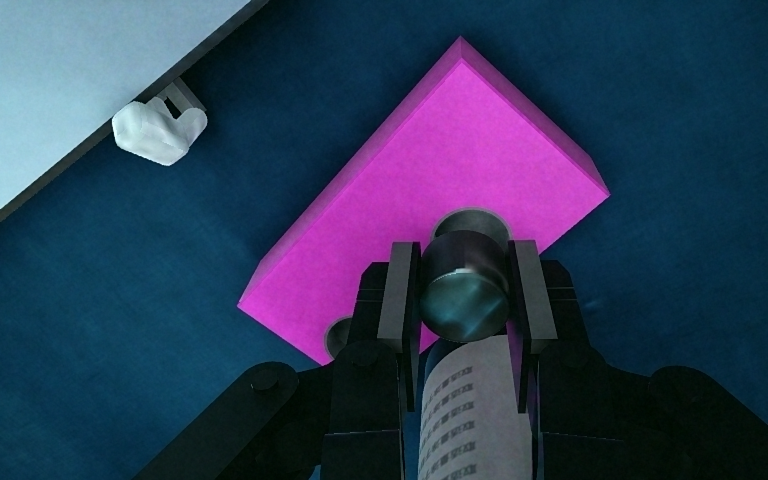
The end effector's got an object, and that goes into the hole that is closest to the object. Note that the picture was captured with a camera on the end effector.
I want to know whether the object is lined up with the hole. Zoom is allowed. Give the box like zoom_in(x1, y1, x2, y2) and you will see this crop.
zoom_in(350, 110, 560, 320)
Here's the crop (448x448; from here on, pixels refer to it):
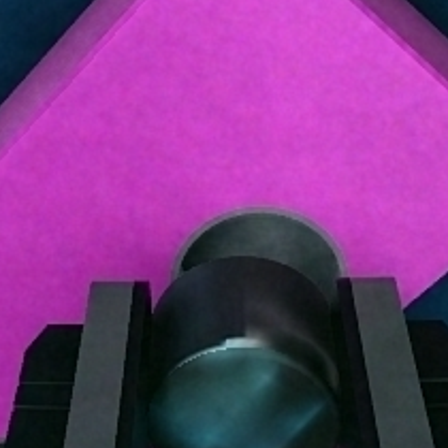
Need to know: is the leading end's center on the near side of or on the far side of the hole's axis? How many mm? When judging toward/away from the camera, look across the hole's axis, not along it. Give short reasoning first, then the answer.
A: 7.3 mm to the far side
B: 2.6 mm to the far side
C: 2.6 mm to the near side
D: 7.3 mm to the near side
Leading end at (241, 331), hole at (258, 286)
Gap along the axis ≈ 24.0 mm
Pushed straight in, it lands at (238, 241)
Its miss has a component of 45.5 px to the near side
Scale that way ≈ 6.25 px/mm
Offset = 45.5 / 6.25 = 7.3 mm
Answer: D
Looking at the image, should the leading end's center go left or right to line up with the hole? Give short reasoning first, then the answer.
Leading end at (241, 331), hole at (258, 286)
Gap along the axis ≈ 24.0 mm
Pushed straight in, it lands at (238, 241)
Its miss has a component of 18.1 px left
Scale that way ≈ 7.18 px/mm
Offset = 18.1 / 7.18 = 2.5 mm
Answer: Right
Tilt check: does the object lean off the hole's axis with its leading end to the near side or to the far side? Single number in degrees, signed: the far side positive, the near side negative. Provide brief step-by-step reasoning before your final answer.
If it were straight, the object would be seen about 32° from end-on
It's seen about 36° from end-on
Its tail end leans 36 - 32 = 4° to the far side, so its leading end points to the near side
Answer: -4
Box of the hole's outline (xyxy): [177, 213, 341, 354]
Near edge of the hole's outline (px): (256, 212)
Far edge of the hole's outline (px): (261, 354)
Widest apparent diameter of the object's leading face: 183 px
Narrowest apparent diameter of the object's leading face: 146 px
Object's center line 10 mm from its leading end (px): (242, 382)
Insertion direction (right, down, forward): [0.10, -0.49, 0.87]
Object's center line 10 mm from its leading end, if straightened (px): (242, 376)
